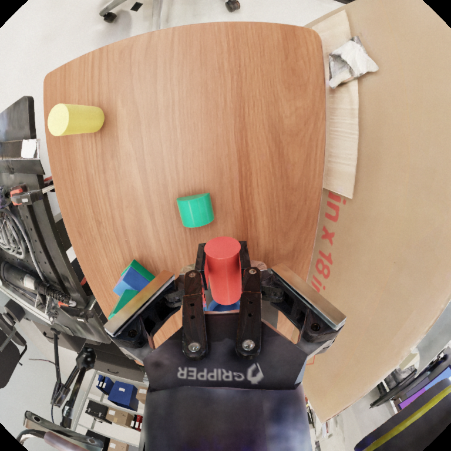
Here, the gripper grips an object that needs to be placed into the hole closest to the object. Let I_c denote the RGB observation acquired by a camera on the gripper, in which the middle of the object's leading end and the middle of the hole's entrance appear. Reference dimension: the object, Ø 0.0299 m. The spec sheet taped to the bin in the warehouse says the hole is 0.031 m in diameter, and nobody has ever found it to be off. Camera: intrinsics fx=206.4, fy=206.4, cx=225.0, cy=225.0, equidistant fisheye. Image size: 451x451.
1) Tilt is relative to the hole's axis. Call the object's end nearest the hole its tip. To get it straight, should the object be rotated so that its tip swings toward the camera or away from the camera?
Away from the camera

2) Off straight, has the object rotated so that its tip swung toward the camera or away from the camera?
Toward the camera

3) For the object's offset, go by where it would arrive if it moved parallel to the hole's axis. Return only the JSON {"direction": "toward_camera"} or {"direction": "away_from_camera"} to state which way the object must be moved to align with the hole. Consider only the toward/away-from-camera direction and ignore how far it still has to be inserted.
{"direction": "toward_camera"}

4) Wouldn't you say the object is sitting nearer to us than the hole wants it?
No

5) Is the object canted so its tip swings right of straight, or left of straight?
Left

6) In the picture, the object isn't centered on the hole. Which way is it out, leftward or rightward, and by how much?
Rightward, 6.3 mm

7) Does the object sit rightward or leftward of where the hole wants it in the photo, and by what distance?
Rightward, 6.3 mm
